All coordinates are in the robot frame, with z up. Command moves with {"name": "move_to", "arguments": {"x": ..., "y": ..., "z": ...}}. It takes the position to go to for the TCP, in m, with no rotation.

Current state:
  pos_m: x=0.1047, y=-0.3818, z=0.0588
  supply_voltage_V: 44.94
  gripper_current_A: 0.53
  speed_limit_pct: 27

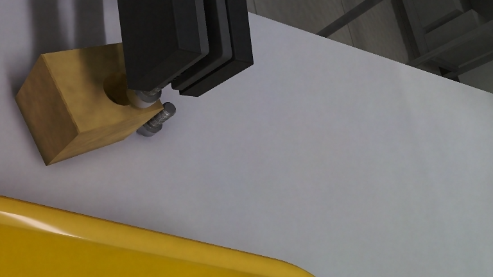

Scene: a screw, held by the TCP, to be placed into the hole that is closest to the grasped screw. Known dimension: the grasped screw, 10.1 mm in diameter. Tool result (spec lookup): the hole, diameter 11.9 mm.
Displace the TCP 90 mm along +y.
{"name": "move_to", "arguments": {"x": 0.1047, "y": -0.2918, "z": 0.0588}}

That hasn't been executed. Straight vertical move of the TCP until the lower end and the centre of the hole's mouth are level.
{"name": "move_to", "arguments": {"x": 0.1047, "y": -0.3818, "z": 0.0564}}
